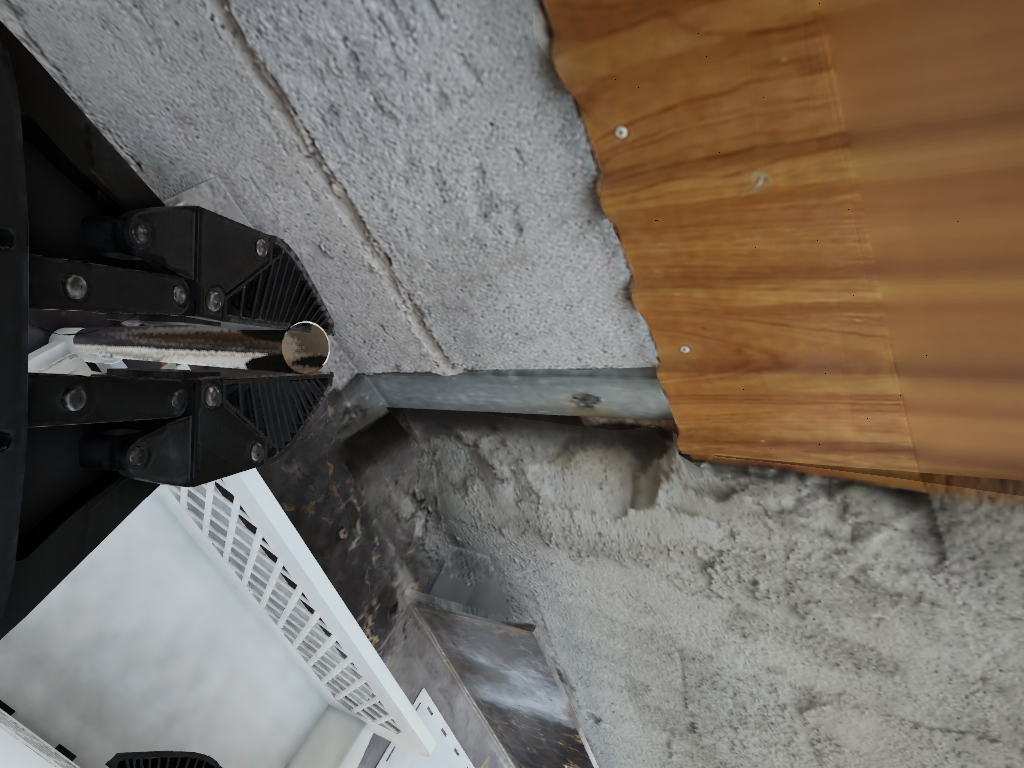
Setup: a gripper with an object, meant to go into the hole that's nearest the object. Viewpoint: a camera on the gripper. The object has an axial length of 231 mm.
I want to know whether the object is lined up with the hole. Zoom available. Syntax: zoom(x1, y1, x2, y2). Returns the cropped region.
zoom(20, 250, 160, 390)
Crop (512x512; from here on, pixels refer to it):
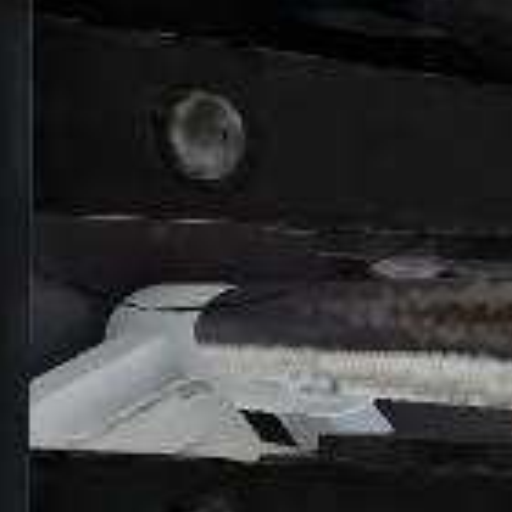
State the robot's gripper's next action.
Swing the object's back end 10° away from the camera, pivoting on its leading end. Shift the object 1.9 mm down in the image and 11.0 mm away from the camera. Then guide it straight in.
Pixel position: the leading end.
[257, 335]
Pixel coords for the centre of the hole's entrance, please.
[328, 351]
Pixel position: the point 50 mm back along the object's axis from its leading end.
[357, 338]
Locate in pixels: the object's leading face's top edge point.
[258, 284]
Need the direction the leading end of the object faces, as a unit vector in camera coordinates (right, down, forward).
[-0.75, -0.06, 0.65]
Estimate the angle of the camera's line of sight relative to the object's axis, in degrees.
13°
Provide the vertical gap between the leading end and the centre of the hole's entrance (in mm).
3.2 mm
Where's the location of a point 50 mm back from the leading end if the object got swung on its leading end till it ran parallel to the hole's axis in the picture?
[428, 343]
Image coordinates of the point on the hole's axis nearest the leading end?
[338, 352]
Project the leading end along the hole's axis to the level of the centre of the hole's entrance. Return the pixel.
[247, 335]
